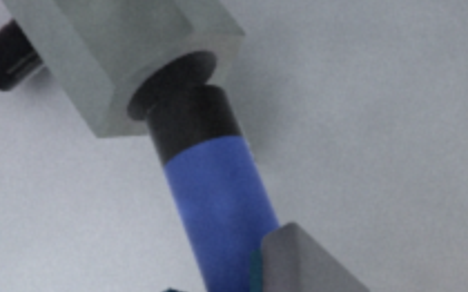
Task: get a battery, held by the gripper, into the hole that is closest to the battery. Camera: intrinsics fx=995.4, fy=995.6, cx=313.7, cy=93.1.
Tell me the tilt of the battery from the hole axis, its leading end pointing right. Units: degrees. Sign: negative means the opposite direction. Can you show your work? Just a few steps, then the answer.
Leading end at (182, 98)
20 mm back along its center line: (225, 209)
If it were straight, that would be at (252, 193)
The difference has a component of 31.2 px left
At about 6.46 px/mm, that's 31.2 / 6.46 = 4.8 mm
Its back end leans asin(4.8 / 20) = 14° that way, so its leading end points right
=> 14
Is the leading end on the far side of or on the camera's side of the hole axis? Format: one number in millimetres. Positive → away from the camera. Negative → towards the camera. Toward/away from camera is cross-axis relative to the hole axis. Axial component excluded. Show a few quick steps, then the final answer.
Leading end at (182, 98), hole at (172, 86)
Gap along the axis ≈ 3.8 mm
Pushed straight in, it lands at (169, 80)
Its miss has a component of 6.8 px towards the camera
Scale that way ≈ 2.41 px/mm
Offset = 6.8 / 2.41 = 2.8 mm
=> -2.8
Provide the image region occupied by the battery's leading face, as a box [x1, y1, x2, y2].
[142, 77, 221, 118]
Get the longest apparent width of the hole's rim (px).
107 px
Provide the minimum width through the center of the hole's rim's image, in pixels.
42 px
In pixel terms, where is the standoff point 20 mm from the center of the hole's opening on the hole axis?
(241, 179)
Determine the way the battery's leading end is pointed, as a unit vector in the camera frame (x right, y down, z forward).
[-0.38, -0.86, 0.33]
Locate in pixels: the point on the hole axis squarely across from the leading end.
(185, 103)
